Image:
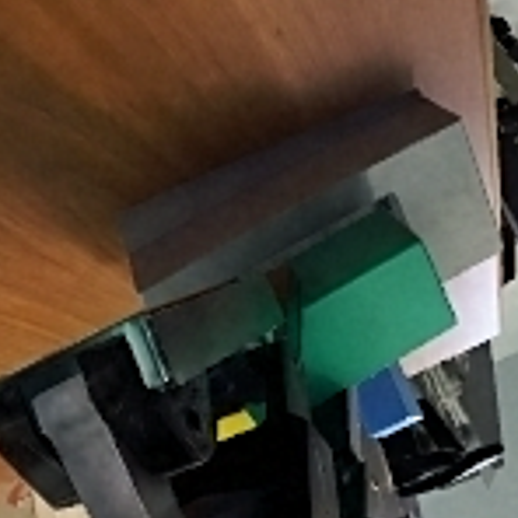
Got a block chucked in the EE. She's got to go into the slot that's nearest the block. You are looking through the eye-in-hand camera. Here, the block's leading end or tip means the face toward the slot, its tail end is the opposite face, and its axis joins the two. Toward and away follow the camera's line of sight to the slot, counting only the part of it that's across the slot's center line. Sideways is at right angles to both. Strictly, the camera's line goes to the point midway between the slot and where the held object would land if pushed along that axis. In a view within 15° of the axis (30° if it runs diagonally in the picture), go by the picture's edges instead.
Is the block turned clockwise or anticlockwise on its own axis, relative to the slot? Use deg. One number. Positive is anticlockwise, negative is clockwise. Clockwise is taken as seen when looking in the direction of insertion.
+1.7

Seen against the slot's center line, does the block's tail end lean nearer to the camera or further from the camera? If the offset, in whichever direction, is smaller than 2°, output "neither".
Nearer

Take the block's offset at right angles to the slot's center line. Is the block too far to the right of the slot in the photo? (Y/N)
N

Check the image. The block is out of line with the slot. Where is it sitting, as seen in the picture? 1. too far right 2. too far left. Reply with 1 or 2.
2

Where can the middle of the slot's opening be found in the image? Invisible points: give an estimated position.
(319, 283)

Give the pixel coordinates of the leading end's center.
(312, 296)

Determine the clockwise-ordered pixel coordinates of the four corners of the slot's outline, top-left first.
(202, 295), (394, 190), (427, 272), (248, 371)

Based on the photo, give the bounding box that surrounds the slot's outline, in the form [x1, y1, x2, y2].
[202, 190, 427, 371]

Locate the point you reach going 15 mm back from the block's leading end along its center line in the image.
(326, 319)

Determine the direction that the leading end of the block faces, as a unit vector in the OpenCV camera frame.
[-0.26, -0.47, 0.85]

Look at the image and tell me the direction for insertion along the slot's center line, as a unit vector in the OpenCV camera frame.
[-0.29, -0.52, 0.81]

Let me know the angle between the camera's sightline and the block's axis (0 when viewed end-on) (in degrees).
28.3

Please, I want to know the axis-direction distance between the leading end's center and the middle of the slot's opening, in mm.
3.5

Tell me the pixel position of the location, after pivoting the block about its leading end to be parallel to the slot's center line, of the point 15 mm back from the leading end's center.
(328, 322)

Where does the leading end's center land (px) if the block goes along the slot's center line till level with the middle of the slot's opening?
(308, 291)
